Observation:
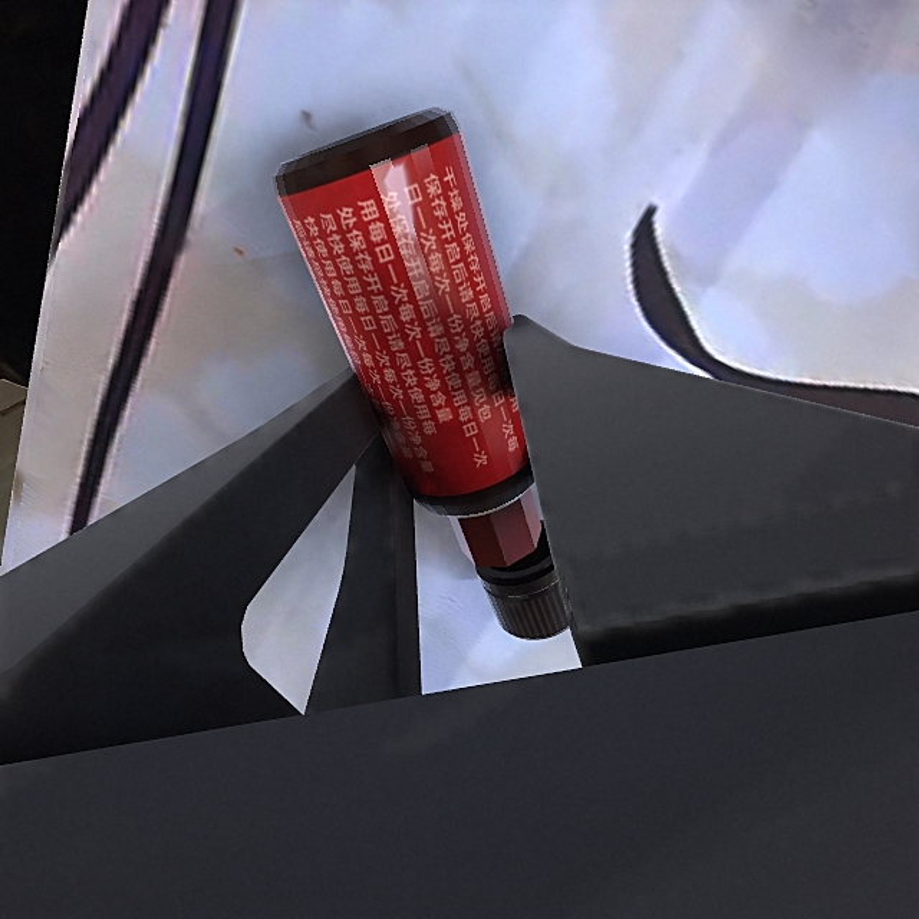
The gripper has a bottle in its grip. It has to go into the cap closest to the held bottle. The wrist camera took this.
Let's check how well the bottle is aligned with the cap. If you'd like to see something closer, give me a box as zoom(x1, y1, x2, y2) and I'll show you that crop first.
zoom(250, 260, 720, 730)
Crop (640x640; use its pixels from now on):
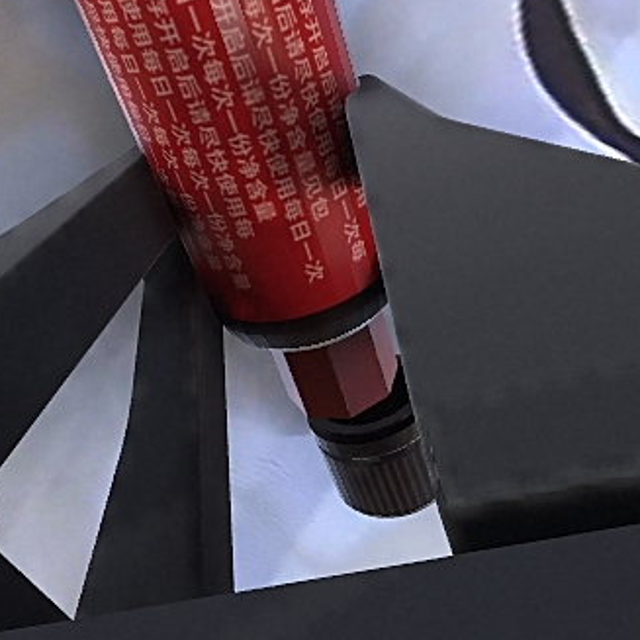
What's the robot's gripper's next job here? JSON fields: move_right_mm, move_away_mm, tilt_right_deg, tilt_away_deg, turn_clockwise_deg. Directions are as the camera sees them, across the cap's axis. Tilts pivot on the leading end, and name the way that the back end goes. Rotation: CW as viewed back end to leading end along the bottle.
{"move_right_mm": 2.7, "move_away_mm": 6.5, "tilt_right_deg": -1, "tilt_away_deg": 6, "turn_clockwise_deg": 0}
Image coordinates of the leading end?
(343, 380)
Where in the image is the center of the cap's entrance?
(368, 391)
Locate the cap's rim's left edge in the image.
(320, 409)
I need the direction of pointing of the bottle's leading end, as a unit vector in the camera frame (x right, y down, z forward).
[0.30, 0.81, 0.51]
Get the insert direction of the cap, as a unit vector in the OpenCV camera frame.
[0.33, 0.84, 0.42]
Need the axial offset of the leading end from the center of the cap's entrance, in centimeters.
0.8
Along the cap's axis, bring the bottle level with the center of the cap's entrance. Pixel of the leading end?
(359, 423)
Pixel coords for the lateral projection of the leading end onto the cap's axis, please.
(352, 349)
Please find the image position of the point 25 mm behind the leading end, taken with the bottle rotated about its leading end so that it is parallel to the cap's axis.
(280, 219)
